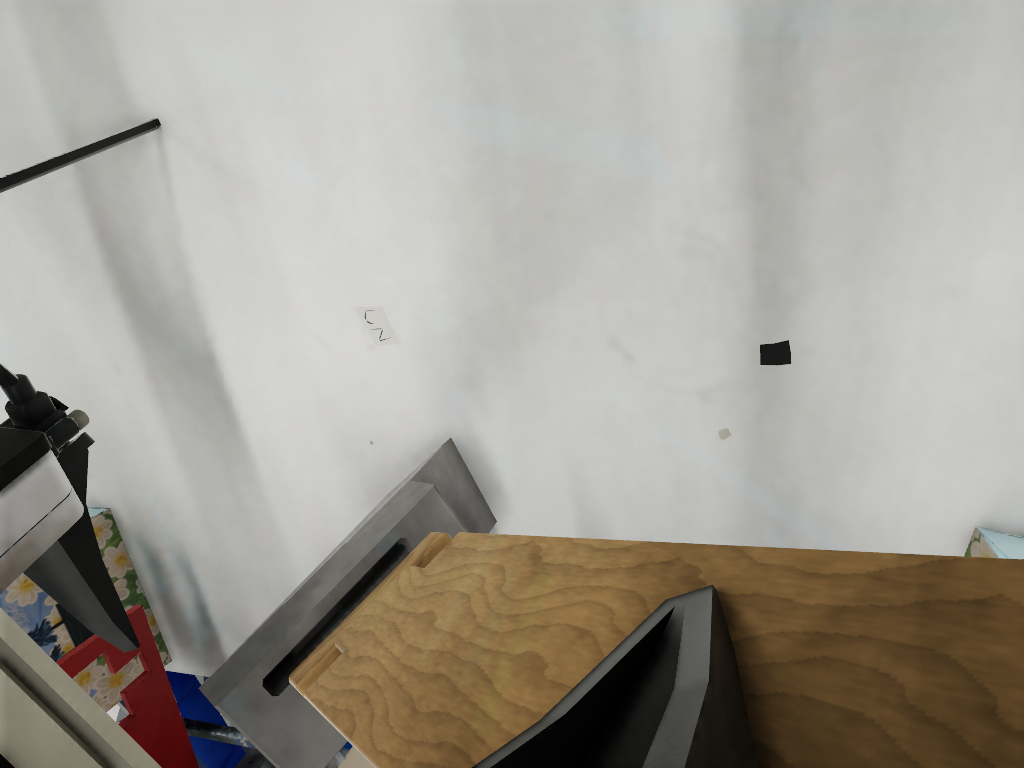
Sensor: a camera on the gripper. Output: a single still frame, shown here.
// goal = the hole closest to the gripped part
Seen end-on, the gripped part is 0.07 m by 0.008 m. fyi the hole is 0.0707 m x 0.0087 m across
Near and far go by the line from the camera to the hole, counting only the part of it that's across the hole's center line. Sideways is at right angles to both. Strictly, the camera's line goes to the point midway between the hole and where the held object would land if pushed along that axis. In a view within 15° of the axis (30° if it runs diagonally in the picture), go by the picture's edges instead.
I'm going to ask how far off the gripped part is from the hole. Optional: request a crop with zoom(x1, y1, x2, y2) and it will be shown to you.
zoom(200, 158, 810, 768)
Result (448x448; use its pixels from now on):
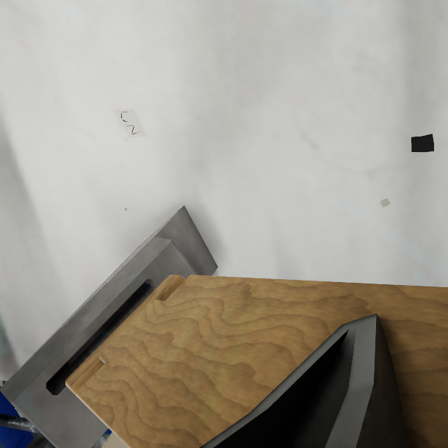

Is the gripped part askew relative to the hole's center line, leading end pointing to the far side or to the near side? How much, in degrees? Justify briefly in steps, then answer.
Leading end at (125, 329)
50 mm back along its center line: (161, 343)
If it were straight, that would be at (179, 355)
The difference has a component of 20.2 px to the near side
At about 2.05 px/mm, that's 20.2 / 2.05 = 9.9 mm
Its rear end leans asin(9.9 / 50) = 11° that way, so its leading end points to the far side
Final answer: far side, 11°

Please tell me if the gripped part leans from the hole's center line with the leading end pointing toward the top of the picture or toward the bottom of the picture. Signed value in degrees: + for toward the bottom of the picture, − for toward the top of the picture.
1
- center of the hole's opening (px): (104, 333)
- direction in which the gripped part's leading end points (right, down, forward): [-0.46, 0.15, 0.88]
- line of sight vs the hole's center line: 28°
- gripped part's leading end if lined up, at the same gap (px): (117, 340)
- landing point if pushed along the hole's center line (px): (112, 323)
